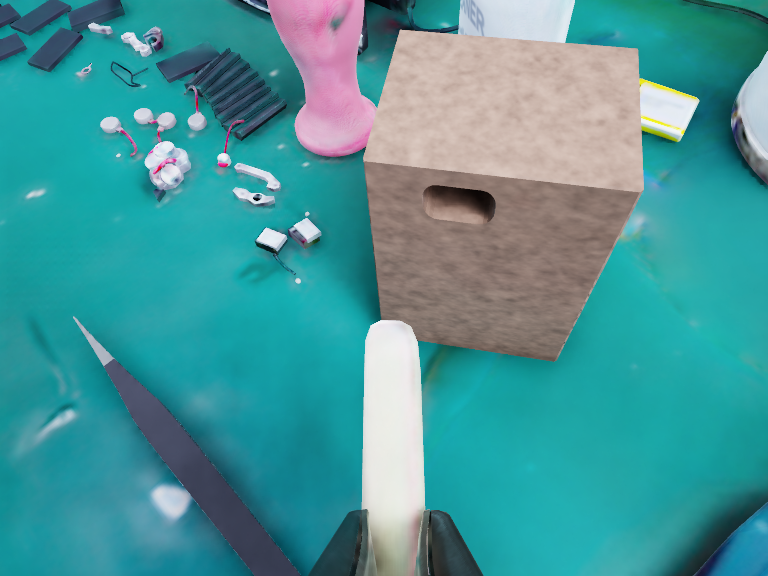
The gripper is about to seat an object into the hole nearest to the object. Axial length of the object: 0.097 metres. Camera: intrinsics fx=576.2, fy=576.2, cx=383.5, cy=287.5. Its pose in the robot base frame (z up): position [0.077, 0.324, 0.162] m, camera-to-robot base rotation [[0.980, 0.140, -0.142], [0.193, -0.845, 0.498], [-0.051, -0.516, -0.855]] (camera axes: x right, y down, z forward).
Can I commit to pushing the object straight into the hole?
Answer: No. Swing the object's back end 11° to the left and 10° nearer to the camera, pivoting on its leading end. Move the object 0.88 cm to the right and 0.28 cm nearer to the camera. Then push it straight in.
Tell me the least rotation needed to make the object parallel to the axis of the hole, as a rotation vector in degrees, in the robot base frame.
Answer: [-11, 0, -10]
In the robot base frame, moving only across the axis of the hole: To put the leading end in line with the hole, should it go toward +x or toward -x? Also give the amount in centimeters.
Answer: 0.90 cm +x
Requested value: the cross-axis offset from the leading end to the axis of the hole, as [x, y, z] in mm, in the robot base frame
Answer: [9.0, 0.0, 2.0]
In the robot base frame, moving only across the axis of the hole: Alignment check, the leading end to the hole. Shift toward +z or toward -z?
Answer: +z
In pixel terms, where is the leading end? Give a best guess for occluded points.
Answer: (390, 322)
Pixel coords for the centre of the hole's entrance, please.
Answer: (458, 205)
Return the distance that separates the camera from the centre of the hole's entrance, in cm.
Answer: 12.2 cm
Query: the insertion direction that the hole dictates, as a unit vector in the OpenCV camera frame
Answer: [0.19, -0.85, 0.50]
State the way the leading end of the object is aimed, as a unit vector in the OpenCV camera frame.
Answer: [0.00, -0.94, 0.34]
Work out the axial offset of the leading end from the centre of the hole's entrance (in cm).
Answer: 2.83
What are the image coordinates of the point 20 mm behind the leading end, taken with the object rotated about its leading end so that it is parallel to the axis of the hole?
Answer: (369, 423)
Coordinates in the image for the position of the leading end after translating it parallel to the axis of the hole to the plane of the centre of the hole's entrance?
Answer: (415, 206)
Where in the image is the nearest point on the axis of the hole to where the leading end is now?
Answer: (438, 324)
